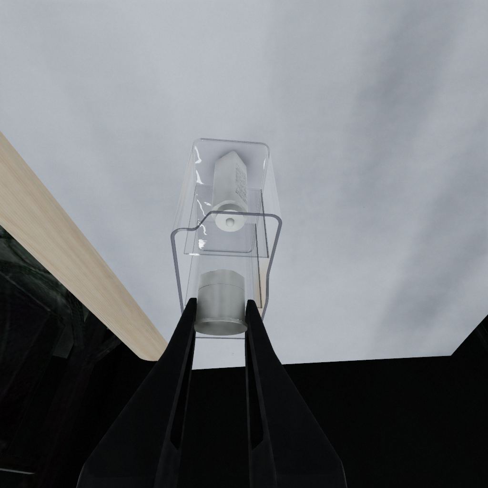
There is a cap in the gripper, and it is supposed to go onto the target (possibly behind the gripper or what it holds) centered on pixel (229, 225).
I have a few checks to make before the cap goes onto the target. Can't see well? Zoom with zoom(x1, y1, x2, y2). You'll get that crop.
zoom(140, 200, 290, 350)
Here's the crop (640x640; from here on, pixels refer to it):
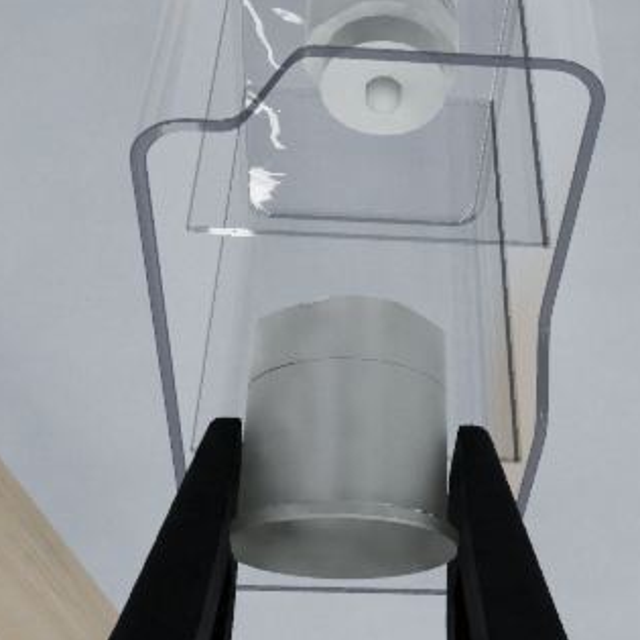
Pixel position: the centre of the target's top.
(382, 107)
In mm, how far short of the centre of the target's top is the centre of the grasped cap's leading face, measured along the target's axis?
42.3 mm
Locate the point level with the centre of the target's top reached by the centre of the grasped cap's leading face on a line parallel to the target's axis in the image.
(361, 106)
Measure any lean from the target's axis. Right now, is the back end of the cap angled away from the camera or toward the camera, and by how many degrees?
Away from the camera, 12 degrees
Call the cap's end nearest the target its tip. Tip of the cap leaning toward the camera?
Yes
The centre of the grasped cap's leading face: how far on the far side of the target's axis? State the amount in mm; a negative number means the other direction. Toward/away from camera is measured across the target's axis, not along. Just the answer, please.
-0.1
